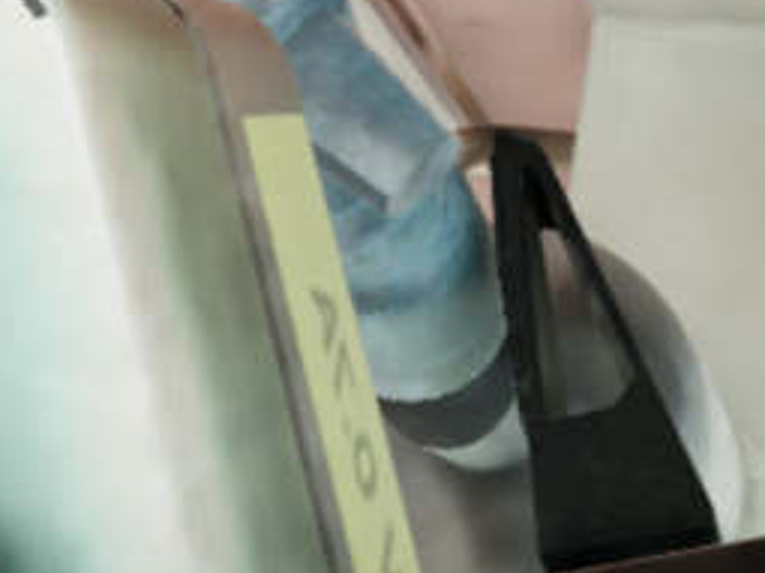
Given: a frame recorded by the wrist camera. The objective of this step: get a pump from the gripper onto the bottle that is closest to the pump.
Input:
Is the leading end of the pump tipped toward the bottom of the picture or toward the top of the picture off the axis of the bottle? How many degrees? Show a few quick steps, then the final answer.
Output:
Leading end at [418, 305]
30 mm back along its center line: [353, 202]
If it were straight, that would be at [352, 255]
The difference has a component of 54.7 px toward the top of the picture
At about 7.52 px/mm, that's 54.7 / 7.52 = 7.3 mm
Its tail end leans asin(7.3 / 30) = 14° that way, so its leading end points toward the bottom of the picture
Final answer: Down, 14°
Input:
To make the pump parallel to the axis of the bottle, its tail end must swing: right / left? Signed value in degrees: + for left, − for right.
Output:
0
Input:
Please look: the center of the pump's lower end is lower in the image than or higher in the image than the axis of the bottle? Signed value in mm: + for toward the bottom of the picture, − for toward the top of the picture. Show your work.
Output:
Leading end at [418, 305], bottle at [443, 369]
Gap along the axis ≈ 12.9 mm
Pushed straight on, it lands at [441, 323]
Its miss has a component of 45.8 px toward the top of the picture
Scale that way ≈ 6.51 px/mm
Offset = 45.8 / 6.51 = 7.0 mm
Final answer: -7.0
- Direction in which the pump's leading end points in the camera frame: [0.34, 0.64, 0.69]
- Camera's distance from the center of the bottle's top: 19.1 cm
